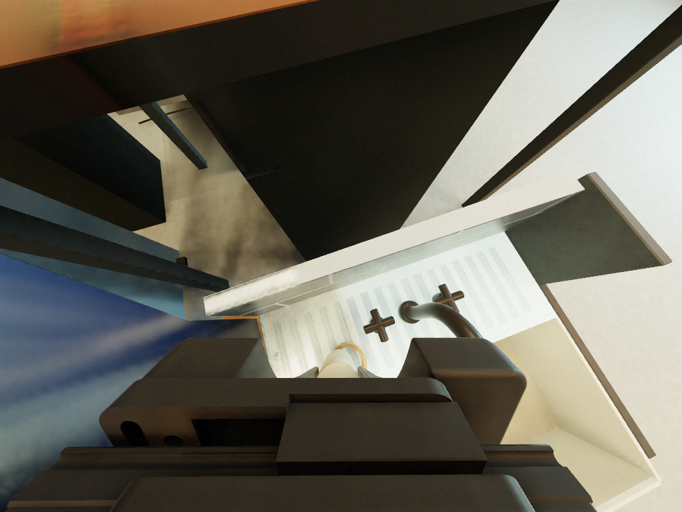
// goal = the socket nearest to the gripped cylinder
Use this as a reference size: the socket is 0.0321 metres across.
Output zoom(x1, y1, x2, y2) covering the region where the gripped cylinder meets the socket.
zoom(290, 320, 390, 420)
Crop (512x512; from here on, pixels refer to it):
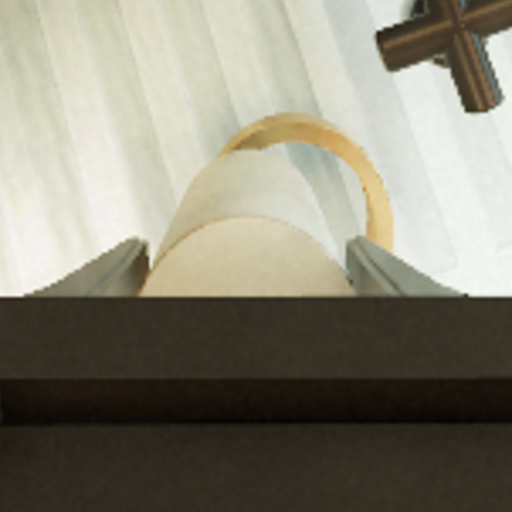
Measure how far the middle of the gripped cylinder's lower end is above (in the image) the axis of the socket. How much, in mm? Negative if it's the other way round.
0.7
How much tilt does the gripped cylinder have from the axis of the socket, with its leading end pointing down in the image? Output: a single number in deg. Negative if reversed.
3
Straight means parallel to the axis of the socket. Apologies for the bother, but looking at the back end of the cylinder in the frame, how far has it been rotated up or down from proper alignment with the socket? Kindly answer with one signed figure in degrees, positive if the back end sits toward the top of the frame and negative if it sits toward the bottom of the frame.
+3°
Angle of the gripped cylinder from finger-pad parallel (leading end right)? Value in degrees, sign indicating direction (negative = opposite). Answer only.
0
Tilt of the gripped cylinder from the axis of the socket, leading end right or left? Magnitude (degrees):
0°
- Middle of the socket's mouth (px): (295, 228)
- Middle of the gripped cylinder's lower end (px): (248, 229)
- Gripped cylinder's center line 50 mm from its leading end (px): (248, 283)
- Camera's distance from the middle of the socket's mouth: 23.5 cm
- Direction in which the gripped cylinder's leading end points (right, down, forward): [-0.01, 0.35, 0.94]
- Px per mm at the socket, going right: 4.9
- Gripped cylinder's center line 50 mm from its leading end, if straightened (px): (248, 305)
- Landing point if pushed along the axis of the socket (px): (248, 225)
